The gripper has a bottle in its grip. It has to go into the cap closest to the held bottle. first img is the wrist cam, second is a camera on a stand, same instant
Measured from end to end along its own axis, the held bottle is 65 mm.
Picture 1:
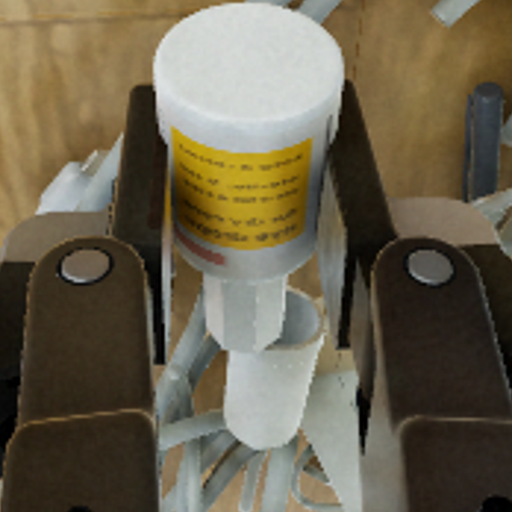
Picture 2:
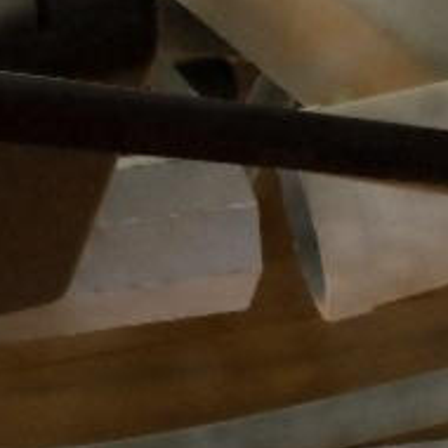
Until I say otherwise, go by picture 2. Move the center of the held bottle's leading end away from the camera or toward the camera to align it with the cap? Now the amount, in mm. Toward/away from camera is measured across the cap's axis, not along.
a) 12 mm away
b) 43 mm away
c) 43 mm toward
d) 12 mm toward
a
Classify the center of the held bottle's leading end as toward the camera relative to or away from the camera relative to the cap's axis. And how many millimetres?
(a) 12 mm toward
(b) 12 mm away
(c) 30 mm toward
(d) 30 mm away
a
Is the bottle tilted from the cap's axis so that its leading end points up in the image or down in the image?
Down
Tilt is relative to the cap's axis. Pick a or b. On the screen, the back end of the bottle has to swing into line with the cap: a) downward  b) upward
a
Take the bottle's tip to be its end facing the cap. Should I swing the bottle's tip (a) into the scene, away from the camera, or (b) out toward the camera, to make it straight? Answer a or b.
b
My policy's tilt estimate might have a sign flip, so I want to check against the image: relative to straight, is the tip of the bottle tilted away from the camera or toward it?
The tip is tilted away from the camera.
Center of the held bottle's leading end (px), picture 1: [245, 318]
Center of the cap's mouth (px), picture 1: [278, 315]
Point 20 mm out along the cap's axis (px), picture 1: [292, 237]
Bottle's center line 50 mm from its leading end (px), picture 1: [248, 133]
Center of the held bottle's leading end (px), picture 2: [229, 227]
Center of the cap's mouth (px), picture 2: [300, 219]
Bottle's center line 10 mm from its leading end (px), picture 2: [124, 241]
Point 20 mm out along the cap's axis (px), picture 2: [88, 273]
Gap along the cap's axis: 8 mm
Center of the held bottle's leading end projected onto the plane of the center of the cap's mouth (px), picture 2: [315, 205]
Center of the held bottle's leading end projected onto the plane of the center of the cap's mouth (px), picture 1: [240, 348]
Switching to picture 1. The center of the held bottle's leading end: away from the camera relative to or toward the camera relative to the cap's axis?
Toward
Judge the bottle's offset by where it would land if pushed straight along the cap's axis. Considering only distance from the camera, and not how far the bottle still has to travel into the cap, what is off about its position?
It is too close to the camera
